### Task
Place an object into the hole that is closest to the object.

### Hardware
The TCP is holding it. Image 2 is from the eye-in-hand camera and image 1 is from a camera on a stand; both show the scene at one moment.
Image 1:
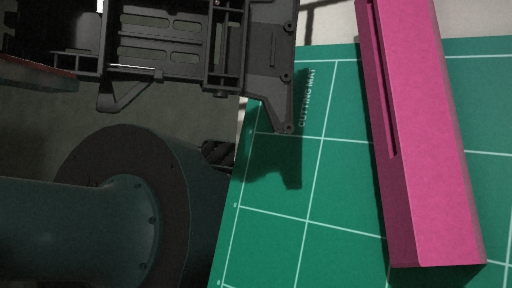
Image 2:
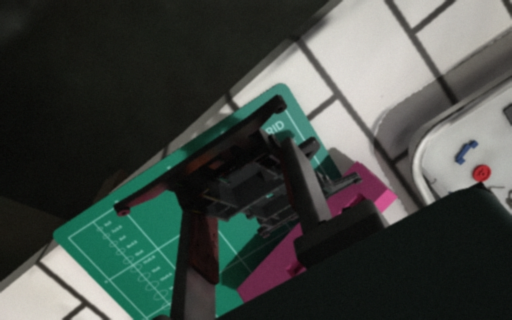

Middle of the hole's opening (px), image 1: (380, 71)
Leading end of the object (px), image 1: (297, 53)
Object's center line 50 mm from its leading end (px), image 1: (193, 41)
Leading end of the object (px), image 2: (310, 207)
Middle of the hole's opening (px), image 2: (325, 235)
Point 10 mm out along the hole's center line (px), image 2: (319, 233)
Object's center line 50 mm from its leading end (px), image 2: (283, 193)
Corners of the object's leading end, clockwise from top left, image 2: (261, 230), (358, 174), (362, 181), (265, 238)
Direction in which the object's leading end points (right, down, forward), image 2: [0.43, 0.25, 0.87]
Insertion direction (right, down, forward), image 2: [0.57, 0.31, 0.76]
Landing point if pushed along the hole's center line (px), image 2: (333, 217)
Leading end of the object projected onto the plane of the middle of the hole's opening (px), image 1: (373, 50)
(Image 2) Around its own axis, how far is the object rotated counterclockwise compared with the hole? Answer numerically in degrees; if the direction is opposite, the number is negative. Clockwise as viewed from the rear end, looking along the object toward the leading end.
-15.5
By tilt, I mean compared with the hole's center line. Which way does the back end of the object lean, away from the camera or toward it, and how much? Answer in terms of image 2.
Toward the camera, 10.6 degrees.
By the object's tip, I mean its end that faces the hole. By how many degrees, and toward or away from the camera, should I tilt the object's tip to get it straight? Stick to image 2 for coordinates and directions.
10.6 degrees, toward the camera.
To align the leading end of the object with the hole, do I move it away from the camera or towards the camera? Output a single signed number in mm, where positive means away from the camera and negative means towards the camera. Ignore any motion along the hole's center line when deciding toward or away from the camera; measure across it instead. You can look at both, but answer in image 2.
0.8
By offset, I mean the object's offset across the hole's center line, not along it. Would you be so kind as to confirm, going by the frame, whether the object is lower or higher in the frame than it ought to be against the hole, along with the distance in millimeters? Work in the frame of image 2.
Higher, 14.7 mm
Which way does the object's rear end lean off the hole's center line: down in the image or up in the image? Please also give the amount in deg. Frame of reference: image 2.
Down, 0.3°
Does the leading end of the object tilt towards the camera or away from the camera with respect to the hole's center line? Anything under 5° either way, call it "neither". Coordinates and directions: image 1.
Away
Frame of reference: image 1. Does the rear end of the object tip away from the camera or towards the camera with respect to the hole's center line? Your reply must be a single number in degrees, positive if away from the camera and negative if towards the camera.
-6.8
